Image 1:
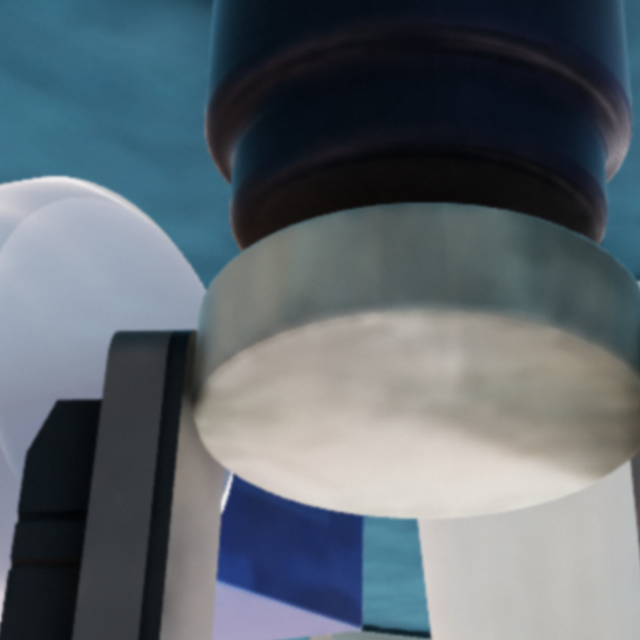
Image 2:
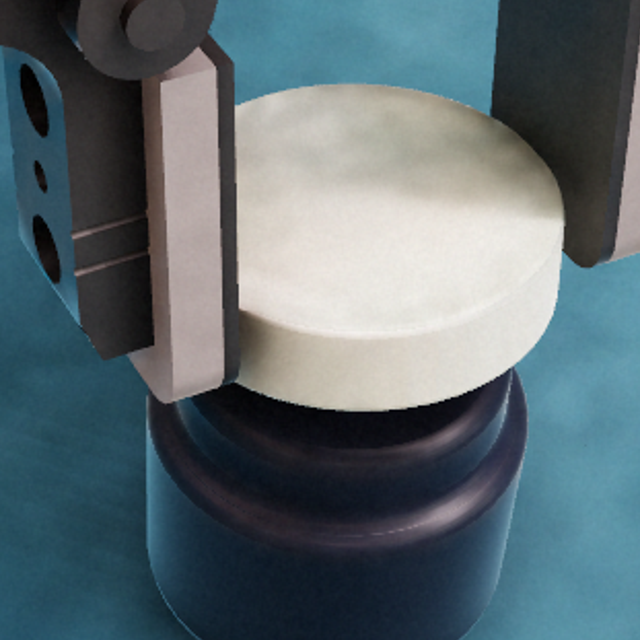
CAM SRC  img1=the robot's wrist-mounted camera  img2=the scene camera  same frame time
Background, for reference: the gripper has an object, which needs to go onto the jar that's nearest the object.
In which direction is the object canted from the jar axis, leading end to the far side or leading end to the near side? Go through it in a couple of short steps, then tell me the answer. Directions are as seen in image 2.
If it were straight, the object would be seen about 45° from end-on
It's seen about 51° from end-on
Its rear end leans 51 - 45 = 6° to the far side, so its leading end points to the near side
So: Near side
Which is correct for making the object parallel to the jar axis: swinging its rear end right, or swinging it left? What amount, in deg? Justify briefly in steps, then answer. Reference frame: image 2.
Leading end at [357, 280]
10 mm back along its center line: [359, 200]
If it were straight, that would be at [364, 207]
The difference has a component of 5.7 px left
At about 10.33 px/mm, that's 5.7 / 10.33 = 0.6 mm
Its rear end leans asin(0.6 / 10) = 3° that way, so its leading end points right
So: Right, 3°
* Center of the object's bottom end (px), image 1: [422, 328]
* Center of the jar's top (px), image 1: [418, 243]
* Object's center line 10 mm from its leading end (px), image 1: [423, 428]
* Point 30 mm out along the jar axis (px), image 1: [419, 563]
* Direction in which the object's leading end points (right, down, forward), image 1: [0.00, -0.87, 0.50]
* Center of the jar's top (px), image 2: [346, 335]
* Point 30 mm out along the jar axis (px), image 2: [368, 115]
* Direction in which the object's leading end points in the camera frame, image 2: [-0.05, 0.75, 0.65]
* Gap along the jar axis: 8.3 mm
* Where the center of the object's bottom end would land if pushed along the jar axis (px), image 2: [351, 337]
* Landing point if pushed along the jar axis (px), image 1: [422, 245]
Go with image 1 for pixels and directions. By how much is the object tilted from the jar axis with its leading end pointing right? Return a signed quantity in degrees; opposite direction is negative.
0
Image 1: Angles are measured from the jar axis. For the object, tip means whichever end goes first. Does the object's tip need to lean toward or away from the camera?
It needs to lean toward the camera.
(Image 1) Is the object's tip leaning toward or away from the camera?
It's leaning away from the camera.
